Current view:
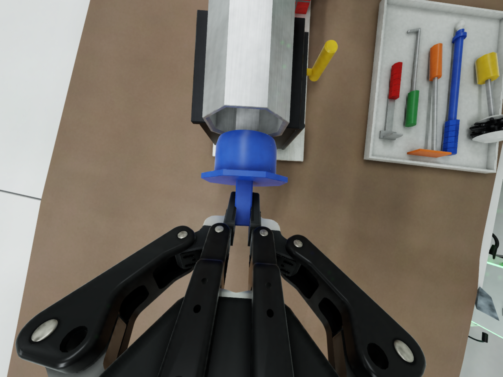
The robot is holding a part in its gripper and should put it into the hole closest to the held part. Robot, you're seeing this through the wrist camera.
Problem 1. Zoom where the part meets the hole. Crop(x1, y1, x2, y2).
crop(180, 80, 350, 250)
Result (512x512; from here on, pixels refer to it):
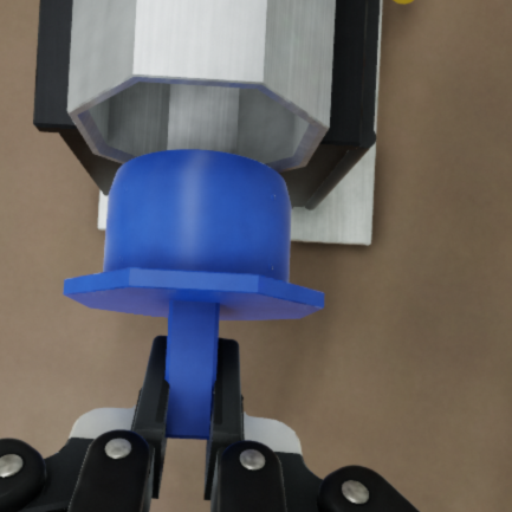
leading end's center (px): (201, 187)
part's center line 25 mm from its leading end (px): (196, 278)
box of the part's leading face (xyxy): [114, 147, 286, 214]
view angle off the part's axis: 69.0°
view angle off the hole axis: 68.1°
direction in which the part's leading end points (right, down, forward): [0.05, -1.00, 0.08]
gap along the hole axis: 7.5 mm
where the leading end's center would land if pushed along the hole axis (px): (202, 159)
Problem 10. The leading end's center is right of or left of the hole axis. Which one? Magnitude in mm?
right, 1.1 mm
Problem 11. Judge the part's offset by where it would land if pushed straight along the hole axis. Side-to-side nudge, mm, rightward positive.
-1.1 mm
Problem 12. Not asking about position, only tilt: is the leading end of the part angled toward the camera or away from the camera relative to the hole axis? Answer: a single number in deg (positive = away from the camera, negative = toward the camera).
3.9
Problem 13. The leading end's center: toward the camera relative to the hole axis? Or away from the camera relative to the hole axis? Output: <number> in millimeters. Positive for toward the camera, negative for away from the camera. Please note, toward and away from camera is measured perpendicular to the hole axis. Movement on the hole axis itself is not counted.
-11.2
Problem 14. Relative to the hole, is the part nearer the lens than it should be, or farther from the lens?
Farther
